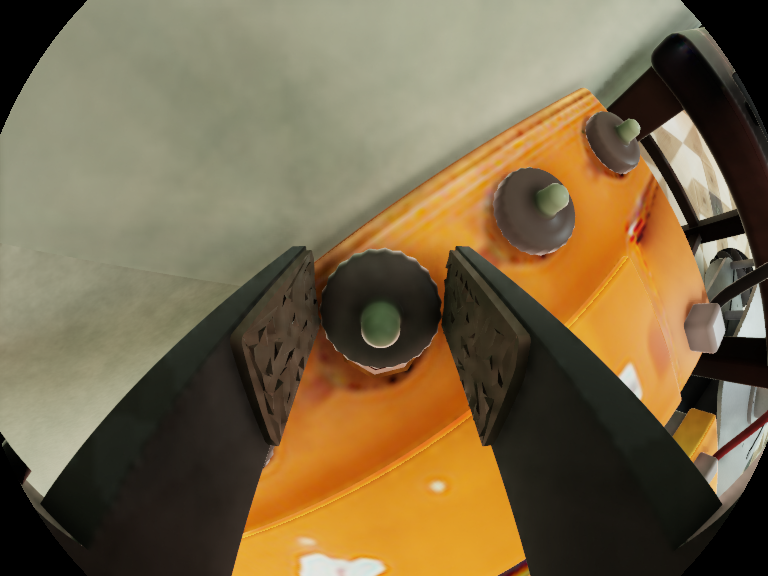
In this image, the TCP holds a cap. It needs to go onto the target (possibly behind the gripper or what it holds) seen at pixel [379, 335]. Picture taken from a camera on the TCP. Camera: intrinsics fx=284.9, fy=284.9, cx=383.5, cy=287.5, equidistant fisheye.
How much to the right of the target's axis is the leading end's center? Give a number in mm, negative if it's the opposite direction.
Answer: 0.4
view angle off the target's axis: 6°
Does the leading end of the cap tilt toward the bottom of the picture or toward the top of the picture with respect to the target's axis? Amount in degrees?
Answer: up, 16°
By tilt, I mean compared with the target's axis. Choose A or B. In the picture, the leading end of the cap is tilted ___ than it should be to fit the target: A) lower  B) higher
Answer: B
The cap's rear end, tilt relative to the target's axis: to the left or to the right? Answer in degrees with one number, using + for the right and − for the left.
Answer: 1
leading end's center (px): [380, 305]
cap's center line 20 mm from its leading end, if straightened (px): [378, 305]
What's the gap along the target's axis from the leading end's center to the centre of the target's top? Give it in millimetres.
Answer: Can't tell exactly from nearly end-on: about 4 to 15 mm. A side view would settle it.
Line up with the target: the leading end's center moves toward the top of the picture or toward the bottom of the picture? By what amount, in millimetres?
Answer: down, 9.9 mm
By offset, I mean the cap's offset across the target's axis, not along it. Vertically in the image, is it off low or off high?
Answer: High
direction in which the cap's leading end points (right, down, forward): [-0.01, -0.20, 0.98]
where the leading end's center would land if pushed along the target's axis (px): [381, 305]
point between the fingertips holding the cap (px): [380, 290]
